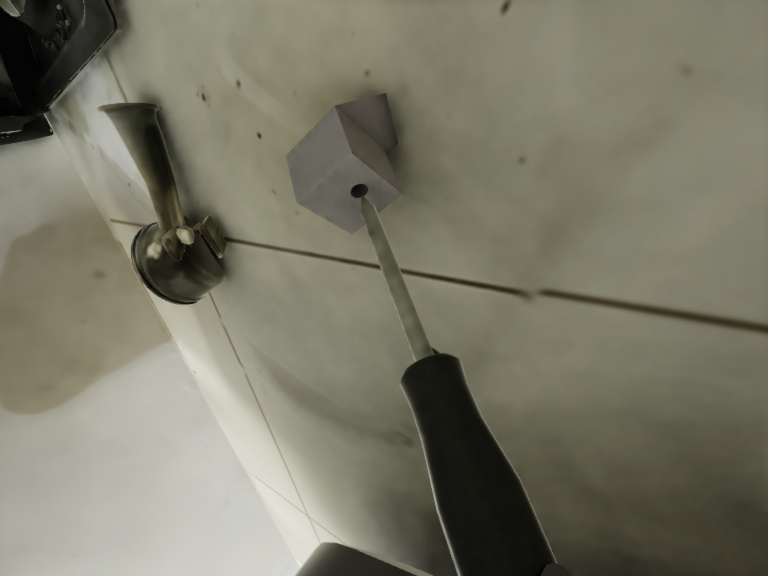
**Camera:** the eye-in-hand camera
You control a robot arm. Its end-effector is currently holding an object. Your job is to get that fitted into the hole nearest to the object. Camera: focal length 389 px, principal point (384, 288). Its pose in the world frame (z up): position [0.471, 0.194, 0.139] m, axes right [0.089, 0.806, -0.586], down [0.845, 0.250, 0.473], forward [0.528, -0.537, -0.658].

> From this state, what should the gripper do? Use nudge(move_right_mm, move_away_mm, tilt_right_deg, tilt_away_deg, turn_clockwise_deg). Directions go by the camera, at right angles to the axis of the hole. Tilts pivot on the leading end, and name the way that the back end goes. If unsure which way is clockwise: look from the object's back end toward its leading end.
nudge(-0.5, 3.3, -1, 0, 0)
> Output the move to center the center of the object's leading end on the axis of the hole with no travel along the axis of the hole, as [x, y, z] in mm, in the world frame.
[3.0, -0.9, -1.1]
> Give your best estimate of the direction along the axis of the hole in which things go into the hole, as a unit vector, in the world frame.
[-0.43, -0.70, -0.57]
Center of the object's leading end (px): (363, 197)
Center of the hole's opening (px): (359, 191)
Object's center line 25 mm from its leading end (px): (385, 255)
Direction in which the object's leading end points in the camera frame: [-0.29, -0.81, 0.52]
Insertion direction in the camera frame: [-0.27, -0.81, 0.52]
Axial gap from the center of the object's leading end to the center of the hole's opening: 7 mm
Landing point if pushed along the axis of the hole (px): (358, 183)
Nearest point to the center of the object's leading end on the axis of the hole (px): (364, 204)
